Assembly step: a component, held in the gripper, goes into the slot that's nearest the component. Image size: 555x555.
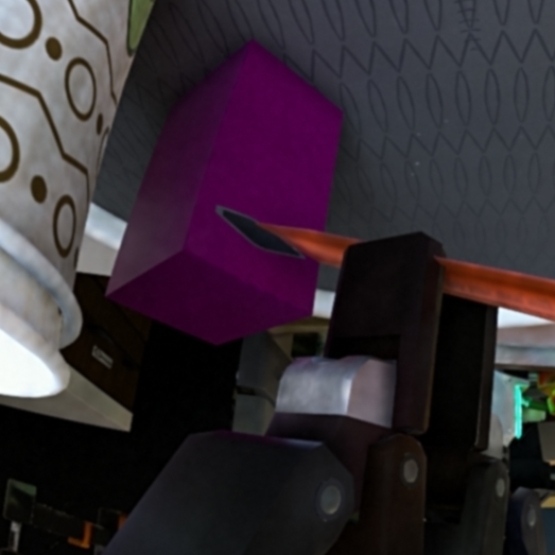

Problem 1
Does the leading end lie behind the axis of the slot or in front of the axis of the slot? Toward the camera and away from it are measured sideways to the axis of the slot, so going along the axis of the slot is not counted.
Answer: behind

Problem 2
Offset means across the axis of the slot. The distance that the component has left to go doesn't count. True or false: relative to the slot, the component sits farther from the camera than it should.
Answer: True

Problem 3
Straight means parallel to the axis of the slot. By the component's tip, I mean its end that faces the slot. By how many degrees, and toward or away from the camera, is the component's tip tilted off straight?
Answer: 14 degrees, away from the camera.

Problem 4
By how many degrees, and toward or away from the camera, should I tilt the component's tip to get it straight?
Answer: 14 degrees, toward the camera.

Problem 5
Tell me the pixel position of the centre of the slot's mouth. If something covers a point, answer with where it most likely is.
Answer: (262, 236)

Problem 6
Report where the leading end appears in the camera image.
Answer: (288, 243)

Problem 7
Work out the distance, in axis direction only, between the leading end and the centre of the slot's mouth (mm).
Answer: 4.8 mm

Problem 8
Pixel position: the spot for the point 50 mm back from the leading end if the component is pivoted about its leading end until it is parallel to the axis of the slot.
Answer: (435, 178)

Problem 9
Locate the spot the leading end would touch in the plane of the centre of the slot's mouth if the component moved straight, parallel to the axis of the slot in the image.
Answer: (277, 248)
